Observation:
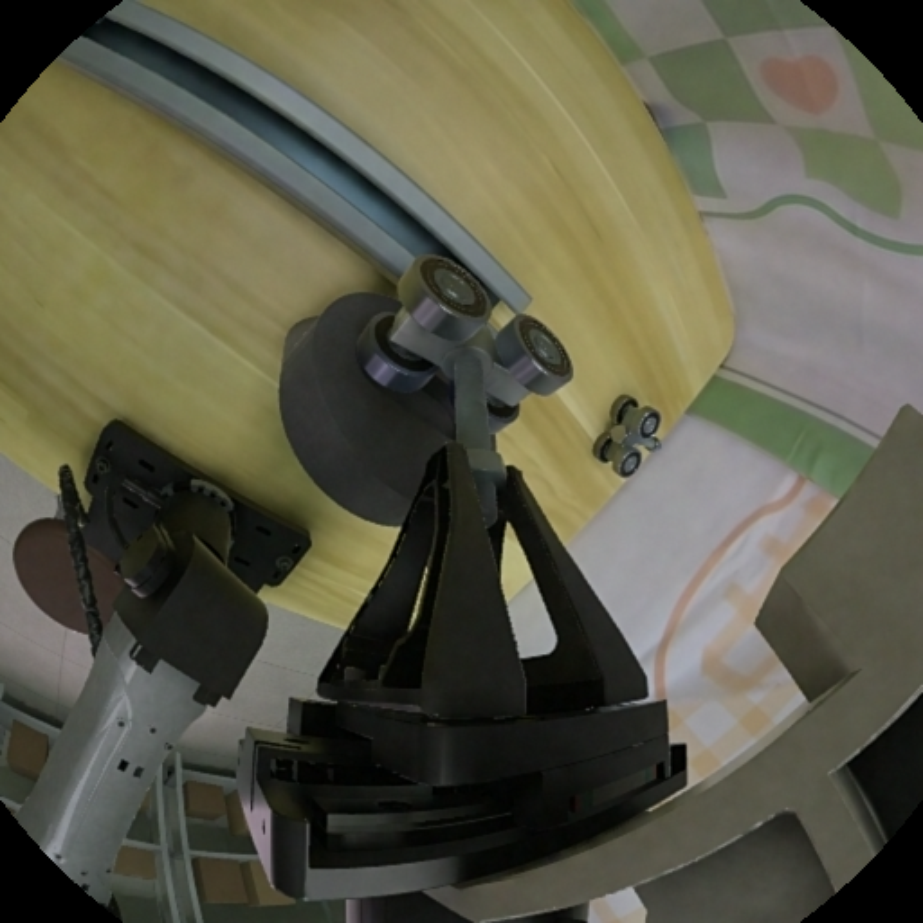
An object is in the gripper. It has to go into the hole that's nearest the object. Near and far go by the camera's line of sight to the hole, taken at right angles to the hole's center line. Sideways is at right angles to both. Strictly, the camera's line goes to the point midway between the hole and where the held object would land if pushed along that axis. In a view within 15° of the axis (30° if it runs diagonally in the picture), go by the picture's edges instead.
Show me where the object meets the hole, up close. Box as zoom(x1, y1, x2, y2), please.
zoom(290, 230, 630, 570)
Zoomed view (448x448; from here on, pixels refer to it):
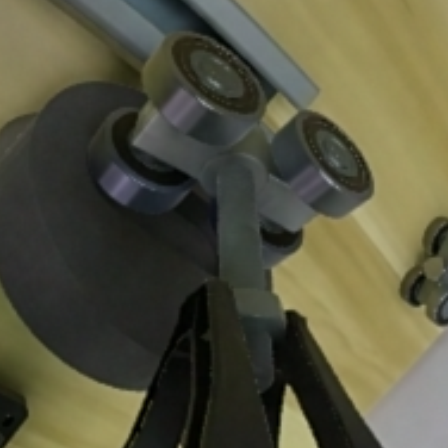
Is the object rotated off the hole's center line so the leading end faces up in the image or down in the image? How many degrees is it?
down, 8°
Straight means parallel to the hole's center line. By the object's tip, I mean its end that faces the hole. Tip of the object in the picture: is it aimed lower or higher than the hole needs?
lower
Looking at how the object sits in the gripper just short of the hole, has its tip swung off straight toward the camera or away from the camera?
Its tip has swung 7° away from the camera.
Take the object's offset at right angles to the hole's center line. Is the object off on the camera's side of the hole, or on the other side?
the camera's side
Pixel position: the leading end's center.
(193, 200)
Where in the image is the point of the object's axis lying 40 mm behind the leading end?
(268, 127)
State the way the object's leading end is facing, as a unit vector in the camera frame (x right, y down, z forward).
[-0.59, 0.42, 0.69]
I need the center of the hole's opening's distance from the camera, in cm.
20.3 cm
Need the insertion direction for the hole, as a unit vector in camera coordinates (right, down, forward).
[-0.74, 0.37, 0.57]
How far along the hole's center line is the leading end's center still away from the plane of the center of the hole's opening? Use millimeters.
20.0 mm
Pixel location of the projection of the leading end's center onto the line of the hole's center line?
(209, 184)
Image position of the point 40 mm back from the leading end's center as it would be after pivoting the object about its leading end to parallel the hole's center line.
(285, 138)
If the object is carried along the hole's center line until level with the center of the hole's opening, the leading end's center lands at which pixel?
(155, 226)
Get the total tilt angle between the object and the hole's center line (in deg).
11°
